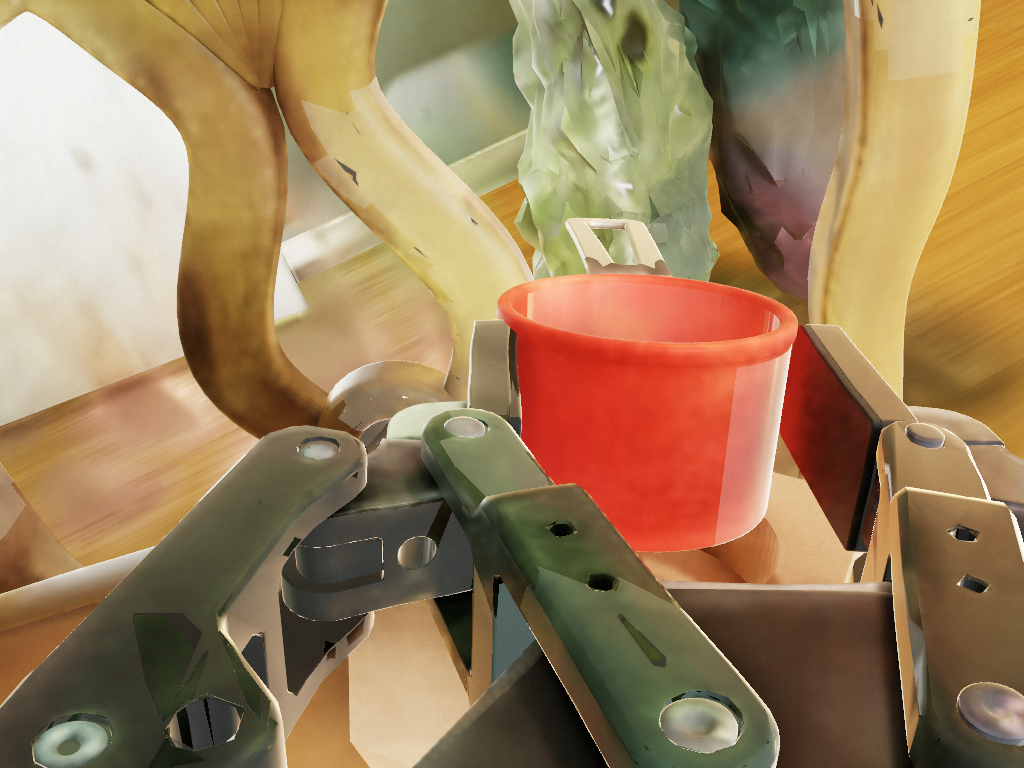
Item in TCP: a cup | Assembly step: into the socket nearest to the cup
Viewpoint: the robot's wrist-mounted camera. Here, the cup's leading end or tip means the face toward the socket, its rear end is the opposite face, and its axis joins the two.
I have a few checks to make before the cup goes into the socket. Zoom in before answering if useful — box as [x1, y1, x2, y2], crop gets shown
[390, 270, 870, 750]
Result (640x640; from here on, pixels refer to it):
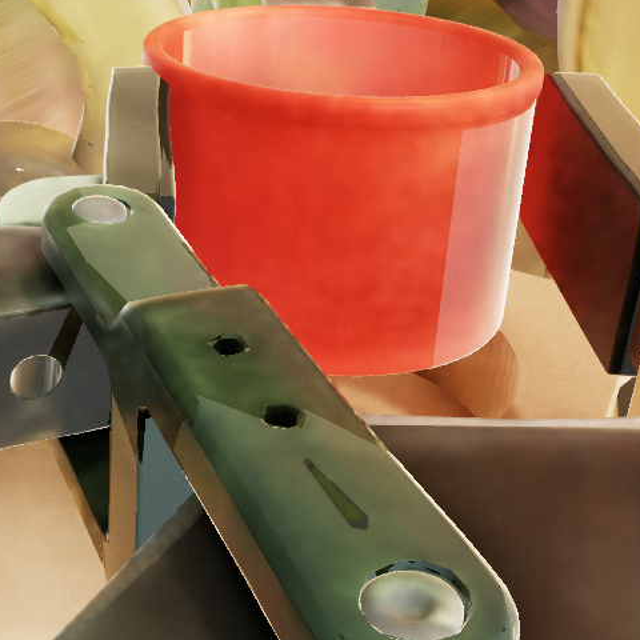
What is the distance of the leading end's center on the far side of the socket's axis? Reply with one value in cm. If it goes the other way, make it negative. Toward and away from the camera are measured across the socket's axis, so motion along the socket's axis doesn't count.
+0.22
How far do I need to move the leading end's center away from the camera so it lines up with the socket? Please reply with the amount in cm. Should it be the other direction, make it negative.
-0.22
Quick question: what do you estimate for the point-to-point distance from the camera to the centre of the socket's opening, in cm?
18.6 cm
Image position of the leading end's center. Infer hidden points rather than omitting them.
(320, 294)
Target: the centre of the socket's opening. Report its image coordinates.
(332, 343)
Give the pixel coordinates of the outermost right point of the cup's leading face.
(502, 312)
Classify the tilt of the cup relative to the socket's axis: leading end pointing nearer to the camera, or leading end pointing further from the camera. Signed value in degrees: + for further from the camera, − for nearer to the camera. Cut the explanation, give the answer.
-5
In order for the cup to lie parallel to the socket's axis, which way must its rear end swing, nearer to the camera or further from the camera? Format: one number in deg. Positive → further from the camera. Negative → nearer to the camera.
-5
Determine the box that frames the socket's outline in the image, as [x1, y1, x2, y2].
[151, 257, 519, 454]
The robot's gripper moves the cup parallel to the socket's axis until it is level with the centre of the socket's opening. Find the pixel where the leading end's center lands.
(316, 333)
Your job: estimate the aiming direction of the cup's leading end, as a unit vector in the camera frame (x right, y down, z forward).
[-0.03, 0.95, 0.32]
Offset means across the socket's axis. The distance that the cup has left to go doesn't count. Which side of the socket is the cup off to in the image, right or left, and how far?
Left, 2.4 mm
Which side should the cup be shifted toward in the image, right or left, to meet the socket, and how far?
Right, 2.4 mm
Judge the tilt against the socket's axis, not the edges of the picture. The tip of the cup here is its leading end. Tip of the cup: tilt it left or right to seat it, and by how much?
Left by 2°
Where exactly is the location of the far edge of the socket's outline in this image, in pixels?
(341, 260)
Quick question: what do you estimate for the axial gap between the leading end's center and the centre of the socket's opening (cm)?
0.62
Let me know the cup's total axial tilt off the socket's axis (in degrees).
5
